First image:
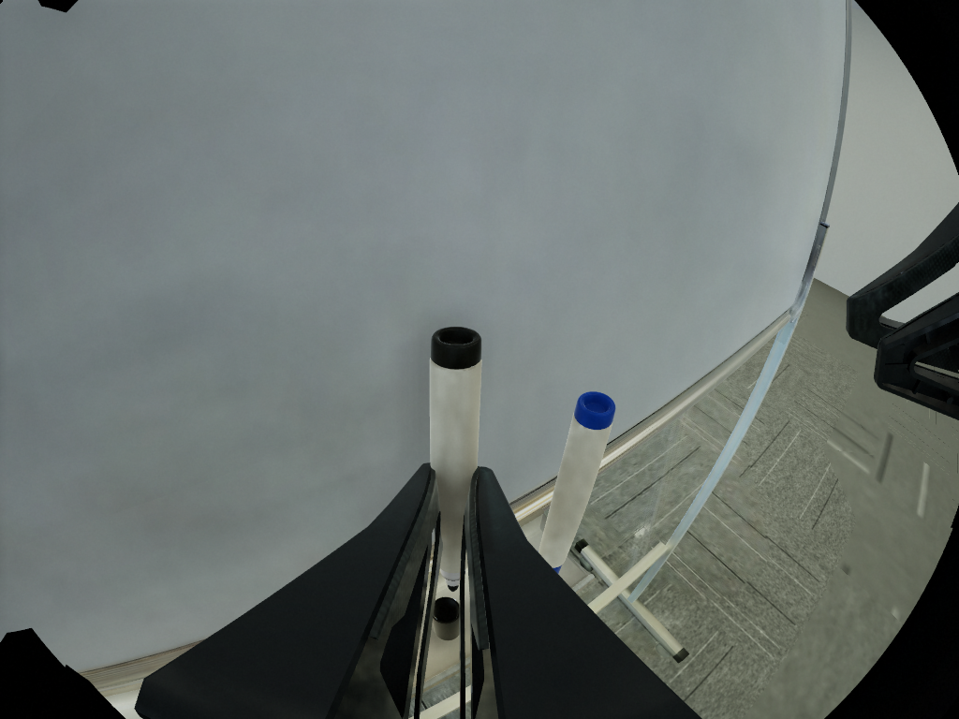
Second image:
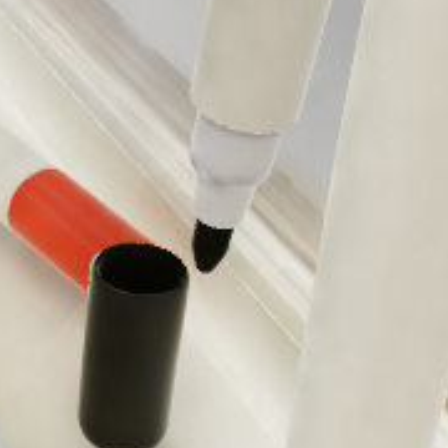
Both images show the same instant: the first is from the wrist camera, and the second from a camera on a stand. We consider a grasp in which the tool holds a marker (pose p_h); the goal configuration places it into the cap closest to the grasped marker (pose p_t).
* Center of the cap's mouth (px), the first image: (445, 609)
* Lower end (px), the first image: (453, 590)
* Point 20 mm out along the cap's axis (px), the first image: (444, 587)
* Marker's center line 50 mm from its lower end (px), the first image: (453, 497)
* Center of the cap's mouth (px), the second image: (140, 268)
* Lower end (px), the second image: (203, 271)
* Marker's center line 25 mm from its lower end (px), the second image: (254, 61)
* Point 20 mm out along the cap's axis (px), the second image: (154, 105)
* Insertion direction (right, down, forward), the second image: [0.00, 0.86, 0.51]
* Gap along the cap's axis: 2.6 mm
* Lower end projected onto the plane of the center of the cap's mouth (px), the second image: (201, 291)
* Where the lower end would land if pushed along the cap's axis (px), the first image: (453, 592)
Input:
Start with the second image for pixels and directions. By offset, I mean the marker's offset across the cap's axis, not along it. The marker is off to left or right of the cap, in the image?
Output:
Right
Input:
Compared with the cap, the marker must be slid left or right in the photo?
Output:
Left
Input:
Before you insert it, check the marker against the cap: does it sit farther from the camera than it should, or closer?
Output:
Closer
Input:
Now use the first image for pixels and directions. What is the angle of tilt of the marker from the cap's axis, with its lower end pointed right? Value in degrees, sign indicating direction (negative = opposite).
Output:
-1
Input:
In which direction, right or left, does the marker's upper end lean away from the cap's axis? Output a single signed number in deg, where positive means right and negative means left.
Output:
1
